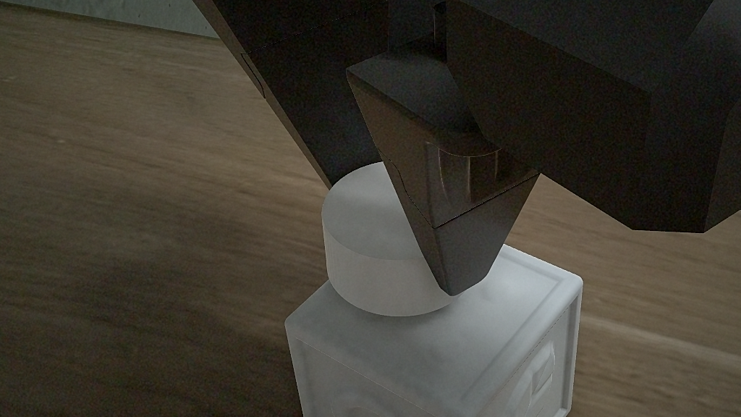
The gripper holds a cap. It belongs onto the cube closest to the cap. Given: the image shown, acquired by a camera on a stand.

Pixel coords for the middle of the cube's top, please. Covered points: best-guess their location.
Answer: (434, 298)

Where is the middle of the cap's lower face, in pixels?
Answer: (401, 262)

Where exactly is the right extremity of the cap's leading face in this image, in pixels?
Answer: (476, 258)

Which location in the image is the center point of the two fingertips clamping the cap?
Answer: (401, 239)

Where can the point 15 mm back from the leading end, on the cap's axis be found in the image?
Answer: (399, 215)

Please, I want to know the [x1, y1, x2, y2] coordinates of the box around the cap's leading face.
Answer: [327, 213, 476, 317]

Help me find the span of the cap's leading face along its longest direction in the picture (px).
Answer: 150 px

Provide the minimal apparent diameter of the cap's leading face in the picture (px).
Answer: 104 px

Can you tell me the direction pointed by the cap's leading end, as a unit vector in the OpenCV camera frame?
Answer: [0.05, 0.76, 0.64]

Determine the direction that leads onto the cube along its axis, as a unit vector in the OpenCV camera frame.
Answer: [0.08, 0.76, 0.64]

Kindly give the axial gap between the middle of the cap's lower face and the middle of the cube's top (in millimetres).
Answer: 5 mm

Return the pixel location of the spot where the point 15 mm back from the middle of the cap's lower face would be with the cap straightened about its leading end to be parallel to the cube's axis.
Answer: (398, 215)

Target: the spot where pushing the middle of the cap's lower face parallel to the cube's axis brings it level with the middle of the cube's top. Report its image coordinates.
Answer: (403, 278)

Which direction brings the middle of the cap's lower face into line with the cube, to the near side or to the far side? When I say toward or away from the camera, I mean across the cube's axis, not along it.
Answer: near side

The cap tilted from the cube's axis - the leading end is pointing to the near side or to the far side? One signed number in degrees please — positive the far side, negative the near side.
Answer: 0
